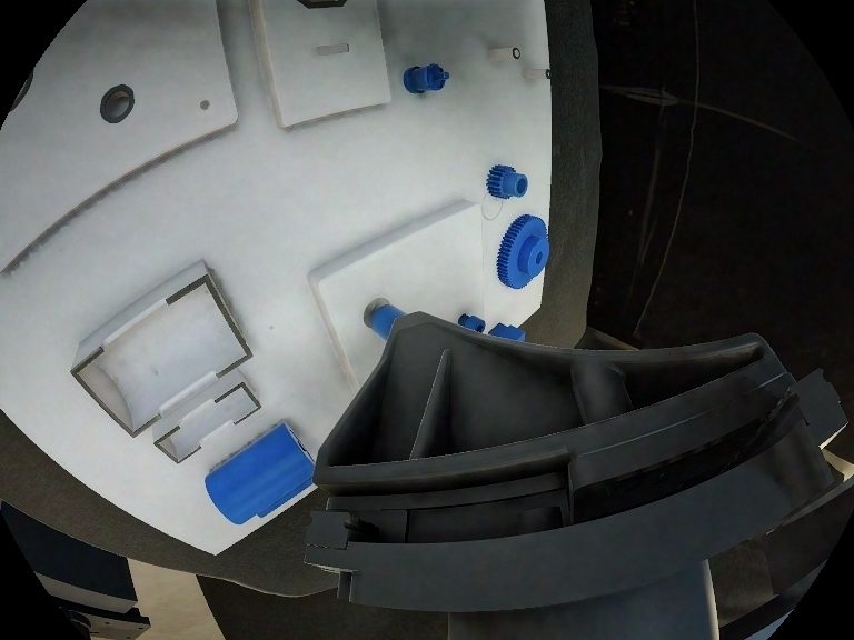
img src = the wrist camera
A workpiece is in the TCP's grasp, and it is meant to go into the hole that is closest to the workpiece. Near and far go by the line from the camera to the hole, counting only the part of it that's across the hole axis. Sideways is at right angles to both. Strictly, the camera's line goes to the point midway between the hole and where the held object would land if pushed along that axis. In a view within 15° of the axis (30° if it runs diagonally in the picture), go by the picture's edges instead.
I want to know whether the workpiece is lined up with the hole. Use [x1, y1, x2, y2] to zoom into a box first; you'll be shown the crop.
[320, 260, 440, 380]
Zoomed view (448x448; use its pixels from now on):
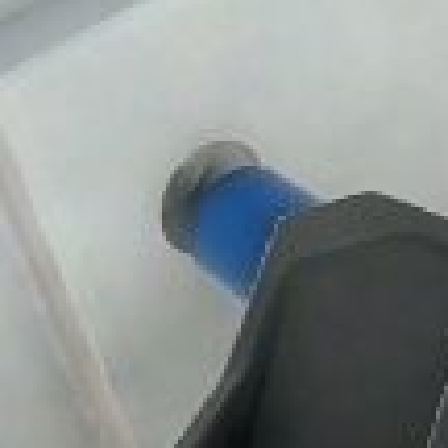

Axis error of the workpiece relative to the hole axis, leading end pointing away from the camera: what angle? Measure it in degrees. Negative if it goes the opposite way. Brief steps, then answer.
If it were straight, the workpiece would be seen about 46° from end-on
It's seen about 35° from end-on
Its rear end leans 46 - 35 = 11° towards the camera, so its leading end points away from the camera
Answer: 11

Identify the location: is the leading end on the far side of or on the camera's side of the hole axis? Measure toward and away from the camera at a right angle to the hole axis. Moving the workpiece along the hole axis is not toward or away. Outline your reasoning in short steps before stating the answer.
Leading end at (243, 225), hole at (213, 198)
Gap along the axis ≈ 10.6 mm
Pushed straight in, it lands at (196, 191)
Its miss has a component of 18.1 px towards the camera
Scale that way ≈ 5.42 px/mm
Offset = 18.1 / 5.42 = 3.3 mm
Answer: Camera's side

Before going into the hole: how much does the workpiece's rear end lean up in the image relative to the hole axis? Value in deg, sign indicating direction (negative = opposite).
1
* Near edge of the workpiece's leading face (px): (200, 194)
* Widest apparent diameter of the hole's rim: 125 px
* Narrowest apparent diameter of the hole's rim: 90 px
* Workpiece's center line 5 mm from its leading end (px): (262, 238)
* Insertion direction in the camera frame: [-0.67, -0.42, 0.62]
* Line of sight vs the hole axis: 44°
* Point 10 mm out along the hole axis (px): (257, 230)
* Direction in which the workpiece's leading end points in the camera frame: [-0.57, -0.33, 0.75]
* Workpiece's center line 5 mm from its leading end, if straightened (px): (267, 242)
